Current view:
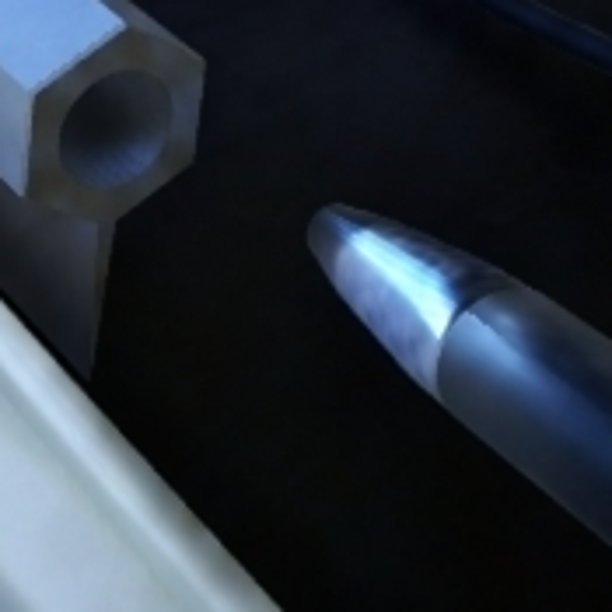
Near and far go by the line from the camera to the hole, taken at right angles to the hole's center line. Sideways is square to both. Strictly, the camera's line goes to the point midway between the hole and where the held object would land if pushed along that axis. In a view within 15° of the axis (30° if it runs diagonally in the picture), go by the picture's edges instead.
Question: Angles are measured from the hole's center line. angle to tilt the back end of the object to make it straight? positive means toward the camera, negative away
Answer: -13°
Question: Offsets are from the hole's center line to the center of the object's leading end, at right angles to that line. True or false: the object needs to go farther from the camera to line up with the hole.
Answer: False
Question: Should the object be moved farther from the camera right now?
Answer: No
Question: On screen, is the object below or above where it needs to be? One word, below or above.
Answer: above
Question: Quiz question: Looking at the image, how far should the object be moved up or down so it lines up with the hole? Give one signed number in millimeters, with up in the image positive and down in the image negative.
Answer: -4.5 mm
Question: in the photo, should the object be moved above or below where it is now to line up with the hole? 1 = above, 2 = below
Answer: 2
